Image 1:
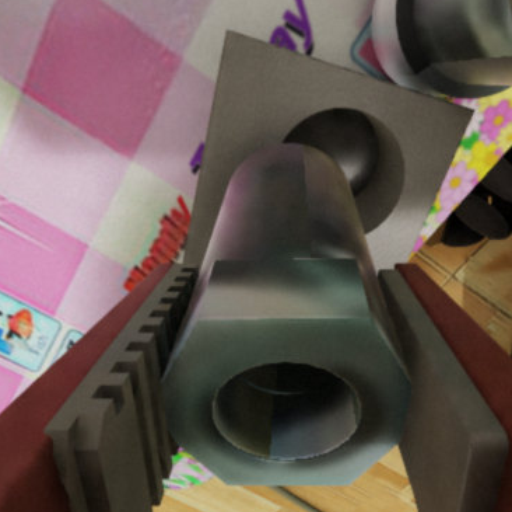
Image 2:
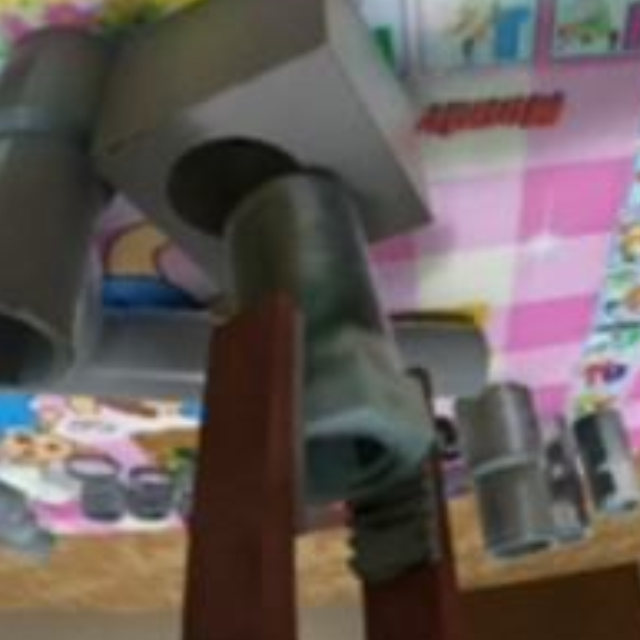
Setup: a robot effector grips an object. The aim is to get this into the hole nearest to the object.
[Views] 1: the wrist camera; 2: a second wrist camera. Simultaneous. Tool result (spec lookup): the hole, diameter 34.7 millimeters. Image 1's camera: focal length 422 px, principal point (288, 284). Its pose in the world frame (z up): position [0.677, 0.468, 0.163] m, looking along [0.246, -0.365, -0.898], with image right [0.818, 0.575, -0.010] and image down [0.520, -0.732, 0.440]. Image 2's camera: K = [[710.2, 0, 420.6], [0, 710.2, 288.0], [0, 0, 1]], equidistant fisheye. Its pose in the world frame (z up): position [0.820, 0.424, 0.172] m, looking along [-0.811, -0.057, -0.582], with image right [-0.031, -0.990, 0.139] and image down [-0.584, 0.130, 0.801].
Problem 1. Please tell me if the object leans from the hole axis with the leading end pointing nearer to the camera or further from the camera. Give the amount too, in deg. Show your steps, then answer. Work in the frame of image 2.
Leading end at (291, 227)
50 mm back along its center line: (326, 401)
If it were straight, that would be at (300, 417)
The difference has a component of 12.6 px nearer to the camera
At about 2.32 px/mm, that's 12.6 / 2.32 = 5.4 mm
Its tail end leans asin(5.4 / 50) = 6° that way, so its leading end points further from the camera
Final answer: Further, 6°
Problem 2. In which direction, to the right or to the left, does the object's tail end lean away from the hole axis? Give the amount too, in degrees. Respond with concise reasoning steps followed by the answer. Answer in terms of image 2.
Leading end at (291, 227)
50 mm back along its center line: (326, 401)
If it were straight, that would be at (300, 417)
The difference has a component of 25.1 px to the right
At about 5.07 px/mm, that's 25.1 / 5.07 = 5.0 mm
Its tail end leans asin(5.0 / 50) = 6° that way, so its leading end points to the left
Final answer: Right, 6°
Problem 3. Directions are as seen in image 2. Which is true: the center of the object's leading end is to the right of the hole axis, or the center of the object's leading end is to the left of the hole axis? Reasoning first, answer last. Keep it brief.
Leading end at (291, 227), hole at (237, 191)
Gap along the axis ≈ 7.3 mm
Pushed straight in, it lands at (290, 205)
Its miss has a component of 53.2 px to the right
Scale that way ≈ 4.1 px/mm
Offset = 53.2 / 4.1 = 13.0 mm
Final answer: Right
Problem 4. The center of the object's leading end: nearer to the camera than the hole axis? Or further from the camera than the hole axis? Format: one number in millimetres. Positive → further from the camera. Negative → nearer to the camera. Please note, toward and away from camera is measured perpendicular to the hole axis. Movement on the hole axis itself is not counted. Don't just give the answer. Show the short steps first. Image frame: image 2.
Image 2: leading end at (291, 227), hole at (237, 191)
Image 1: leading end at (289, 207), hole at (338, 179)
Let g be the gap along the axis, d the offset away from image 2's camera, and s the offset to the right in image 2
s ≈ 13.0 mm
In image 2 it looks 8.1 mm out along the axis: 0.71 g + 0.7 d - 0.04 s = 8.1
In image 1 it looks 0.8 mm out along the axis: 0.23 g - 0.93 d + 0.28 s = 0.8
Solving: g = 7.3 mm, d = 4.9 mm
Final answer: 4.9
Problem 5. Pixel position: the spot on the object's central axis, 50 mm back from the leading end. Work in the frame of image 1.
(287, 341)
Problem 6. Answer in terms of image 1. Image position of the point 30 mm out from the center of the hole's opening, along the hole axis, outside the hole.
(352, 212)
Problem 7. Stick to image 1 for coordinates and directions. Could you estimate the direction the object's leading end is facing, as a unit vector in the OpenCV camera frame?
[0.01, -0.57, 0.82]
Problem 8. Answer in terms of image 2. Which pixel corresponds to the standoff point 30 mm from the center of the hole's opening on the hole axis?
(234, 292)
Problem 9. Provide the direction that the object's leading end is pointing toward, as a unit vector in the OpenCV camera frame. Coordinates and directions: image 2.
[-0.25, -0.73, 0.64]
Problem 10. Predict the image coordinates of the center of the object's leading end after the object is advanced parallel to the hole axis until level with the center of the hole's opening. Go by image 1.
(289, 199)
